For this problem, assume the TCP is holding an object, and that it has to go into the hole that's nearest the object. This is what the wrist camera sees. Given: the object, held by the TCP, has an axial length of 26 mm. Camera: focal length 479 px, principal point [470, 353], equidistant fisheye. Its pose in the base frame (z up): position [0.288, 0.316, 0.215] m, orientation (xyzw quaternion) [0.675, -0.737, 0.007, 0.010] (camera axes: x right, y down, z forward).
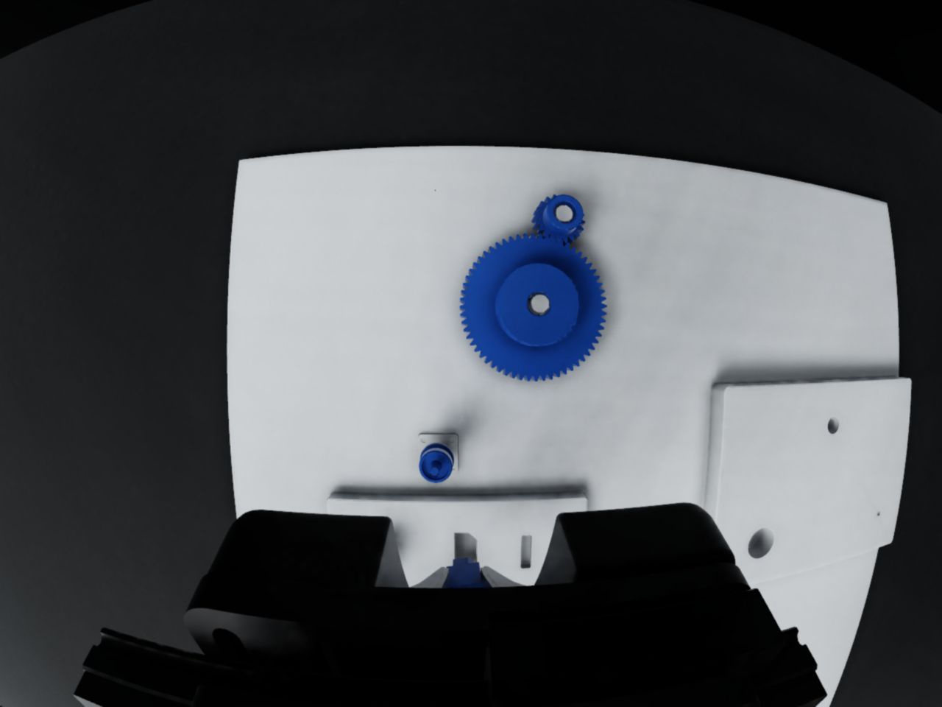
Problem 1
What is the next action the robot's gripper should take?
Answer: Shift the object 2.4 mm farther from the camera. Then slide it straight in.

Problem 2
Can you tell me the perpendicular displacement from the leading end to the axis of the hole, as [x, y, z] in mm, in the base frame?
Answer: [-2.4, 0.0, 0.0]

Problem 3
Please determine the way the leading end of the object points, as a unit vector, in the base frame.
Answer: [0.01, 0.00, -1.00]

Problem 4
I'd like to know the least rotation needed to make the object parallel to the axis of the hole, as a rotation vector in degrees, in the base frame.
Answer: [0, 1, 0]

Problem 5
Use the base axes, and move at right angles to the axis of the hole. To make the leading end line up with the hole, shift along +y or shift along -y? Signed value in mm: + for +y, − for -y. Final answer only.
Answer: 0.0
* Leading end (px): [466, 576]
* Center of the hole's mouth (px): [465, 551]
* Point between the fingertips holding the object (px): [462, 576]
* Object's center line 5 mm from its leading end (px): [466, 582]
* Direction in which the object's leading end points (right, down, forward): [-0.03, -0.01, 1.00]
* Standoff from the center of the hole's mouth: 29.7 mm
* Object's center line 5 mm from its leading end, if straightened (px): [466, 582]
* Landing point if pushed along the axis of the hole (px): [465, 547]
